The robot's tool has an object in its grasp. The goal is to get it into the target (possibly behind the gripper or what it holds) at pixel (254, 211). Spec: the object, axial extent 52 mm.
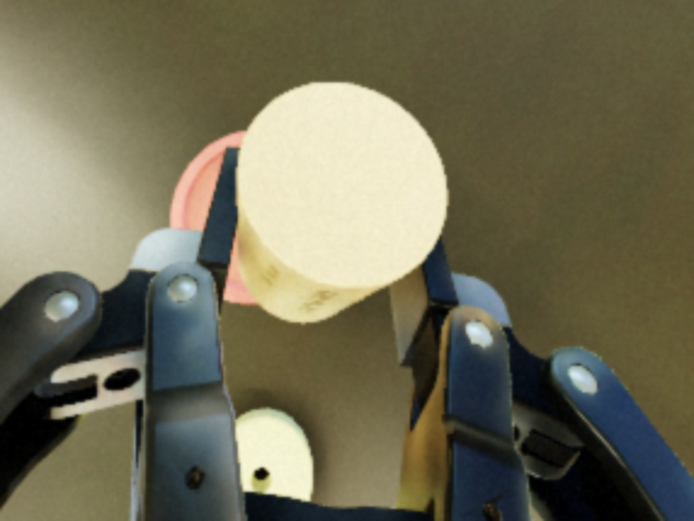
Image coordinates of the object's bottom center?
(302, 249)
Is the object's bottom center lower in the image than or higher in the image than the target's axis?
lower
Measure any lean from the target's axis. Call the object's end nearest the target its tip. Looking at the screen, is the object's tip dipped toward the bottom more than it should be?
Yes
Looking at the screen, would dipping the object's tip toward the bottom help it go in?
No
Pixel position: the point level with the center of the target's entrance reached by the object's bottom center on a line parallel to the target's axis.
(298, 248)
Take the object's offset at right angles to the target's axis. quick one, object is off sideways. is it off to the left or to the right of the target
to the right
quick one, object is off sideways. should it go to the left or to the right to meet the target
to the left
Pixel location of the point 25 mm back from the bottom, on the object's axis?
(320, 217)
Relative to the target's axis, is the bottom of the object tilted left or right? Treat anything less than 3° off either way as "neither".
left
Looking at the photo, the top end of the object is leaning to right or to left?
right
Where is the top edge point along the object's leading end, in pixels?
(299, 186)
